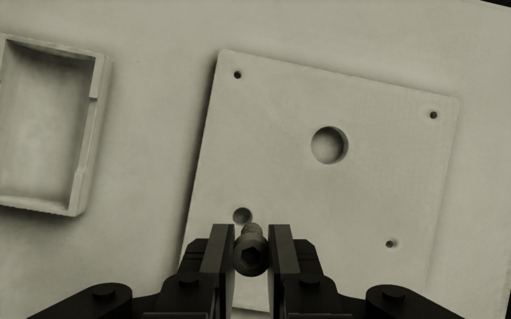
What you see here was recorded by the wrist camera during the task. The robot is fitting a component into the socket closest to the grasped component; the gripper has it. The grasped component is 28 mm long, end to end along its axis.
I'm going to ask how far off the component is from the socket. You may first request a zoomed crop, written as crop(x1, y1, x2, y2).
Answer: crop(200, 170, 300, 270)
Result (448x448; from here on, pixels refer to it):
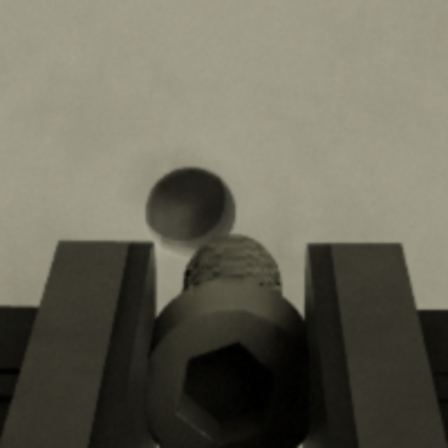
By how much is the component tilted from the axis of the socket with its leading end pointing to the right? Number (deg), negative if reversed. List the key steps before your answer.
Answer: Leading end at (232, 281)
20 mm back along its center line: (230, 359)
If it were straight, that would be at (260, 333)
The difference has a component of 30.6 px to the left
At about 13.77 px/mm, that's 30.6 / 13.77 = 2.2 mm
Its tail end leans asin(2.2 / 20) = 6° that way, so its leading end points to the right
Final answer: 6
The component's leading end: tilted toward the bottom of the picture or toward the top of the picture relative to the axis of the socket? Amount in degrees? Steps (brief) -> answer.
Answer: Leading end at (232, 281)
20 mm back along its center line: (230, 359)
If it were straight, that would be at (260, 333)
The difference has a component of 26.2 px toward the bottom of the picture
At about 13.68 px/mm, that's 26.2 / 13.68 = 1.9 mm
Its tail end leans asin(1.9 / 20) = 5° that way, so its leading end points toward the top of the picture
Final answer: Up, 5°
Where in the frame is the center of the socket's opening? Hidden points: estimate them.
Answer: (190, 212)
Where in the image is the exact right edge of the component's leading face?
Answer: (282, 282)
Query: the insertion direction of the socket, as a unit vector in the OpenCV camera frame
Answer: [-0.11, -0.04, 0.99]
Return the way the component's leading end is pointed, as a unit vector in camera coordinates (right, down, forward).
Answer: [0.00, -0.13, 0.99]
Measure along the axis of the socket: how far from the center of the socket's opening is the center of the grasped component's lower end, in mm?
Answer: Hard to tell when looking along the axis: probably 24 to 46 mm. A look from the side would help.
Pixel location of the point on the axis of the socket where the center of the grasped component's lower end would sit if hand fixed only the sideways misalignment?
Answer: (224, 278)
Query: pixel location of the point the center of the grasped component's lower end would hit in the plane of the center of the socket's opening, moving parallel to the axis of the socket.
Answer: (196, 216)
